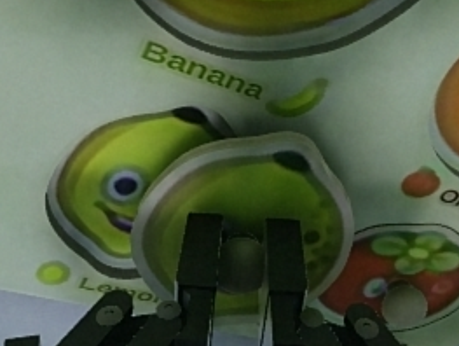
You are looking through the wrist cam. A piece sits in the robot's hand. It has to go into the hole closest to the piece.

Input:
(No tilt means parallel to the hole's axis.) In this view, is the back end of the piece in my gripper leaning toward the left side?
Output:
Yes
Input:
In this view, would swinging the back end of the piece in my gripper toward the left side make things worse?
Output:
Yes
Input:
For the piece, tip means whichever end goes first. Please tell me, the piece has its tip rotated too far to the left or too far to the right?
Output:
Too far to the right.
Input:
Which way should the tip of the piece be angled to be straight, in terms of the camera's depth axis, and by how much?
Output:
Toward the camera, 7°
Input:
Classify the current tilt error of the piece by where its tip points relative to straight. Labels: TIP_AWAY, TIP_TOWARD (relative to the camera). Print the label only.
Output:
TIP_AWAY
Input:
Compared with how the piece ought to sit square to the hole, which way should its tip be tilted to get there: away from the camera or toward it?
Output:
Toward it
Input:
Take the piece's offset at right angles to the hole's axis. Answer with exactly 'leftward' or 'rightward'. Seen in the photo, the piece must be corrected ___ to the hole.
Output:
leftward
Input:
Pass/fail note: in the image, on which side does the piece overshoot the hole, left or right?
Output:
Right
